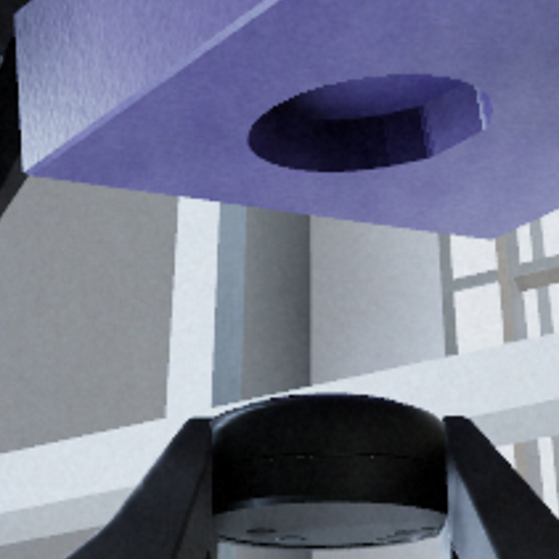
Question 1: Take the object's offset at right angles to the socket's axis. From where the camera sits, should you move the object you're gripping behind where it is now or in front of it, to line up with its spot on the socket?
Behind

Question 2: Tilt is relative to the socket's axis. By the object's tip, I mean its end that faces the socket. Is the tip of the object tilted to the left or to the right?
The tip is tilted to the right.

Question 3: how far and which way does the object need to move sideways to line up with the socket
10.3 mm right

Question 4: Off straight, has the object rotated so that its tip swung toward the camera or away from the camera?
Away from the camera

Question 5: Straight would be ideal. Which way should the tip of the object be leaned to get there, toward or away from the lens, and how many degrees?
Toward the lens, 2°
